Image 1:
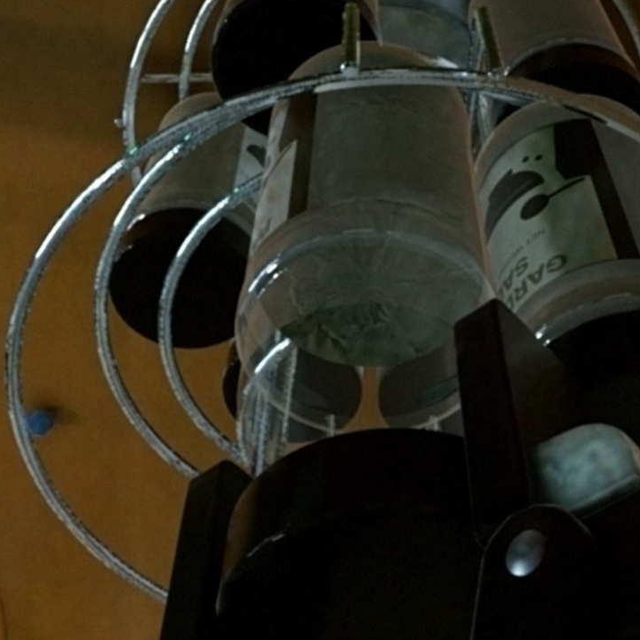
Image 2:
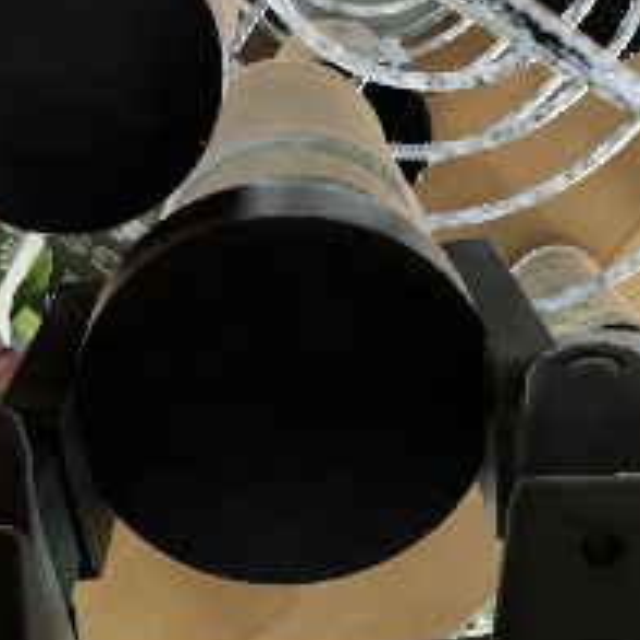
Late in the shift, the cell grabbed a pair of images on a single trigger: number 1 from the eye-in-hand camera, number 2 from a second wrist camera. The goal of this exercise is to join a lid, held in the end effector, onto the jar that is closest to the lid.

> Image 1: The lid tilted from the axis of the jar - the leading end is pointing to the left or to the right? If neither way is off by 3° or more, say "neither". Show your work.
Leading end at (396, 546)
10 mm back along its center line: (396, 613)
If it were straight, that would be at (398, 613)
The difference has a component of 1.4 px to the left
At about 8.03 px/mm, that's 1.4 / 8.03 = 0.2 mm
Its tail end leans asin(0.2 / 10) = 1° that way, so its leading end points to the right
Answer: neither
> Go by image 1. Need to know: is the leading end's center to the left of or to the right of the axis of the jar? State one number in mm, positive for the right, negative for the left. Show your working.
Leading end at (396, 546), jar at (369, 344)
Gap along the axis ≈ 38.2 mm
Pushed straight on, it lands at (391, 355)
Its miss has a component of 22.4 px to the right
Scale that way ≈ 6.12 px/mm
Offset = 22.4 / 6.12 = 3.7 mm
Answer: 3.7
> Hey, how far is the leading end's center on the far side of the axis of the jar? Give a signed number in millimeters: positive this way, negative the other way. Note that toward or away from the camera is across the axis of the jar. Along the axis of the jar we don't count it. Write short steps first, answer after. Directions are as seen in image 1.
Image 1: leading end at (396, 546), jar at (369, 344)
Image 2: leading end at (283, 368), jar at (292, 275)
Let g be the gap along the axis, d the offset away from image 1's camera, and s the offset to the right in image 1
s ≈ 3.7 mm
In image 1 it looks 26.6 mm out along the axis: 0.65 g + 0.76 d - 0.01 s = 26.6
In image 2 it looks 10.4 mm out along the axis: 0.37 g - 0.76 d - 0.53 s = 10.4
Solving: g = 38.2 mm, d = 2.3 mm
Answer: 2.3
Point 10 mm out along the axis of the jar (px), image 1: (368, 386)
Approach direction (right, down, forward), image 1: [-0.01, -0.53, 0.85]
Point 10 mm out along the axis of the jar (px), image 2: (294, 302)
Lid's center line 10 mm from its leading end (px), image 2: (286, 412)
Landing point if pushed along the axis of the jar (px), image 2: (280, 250)
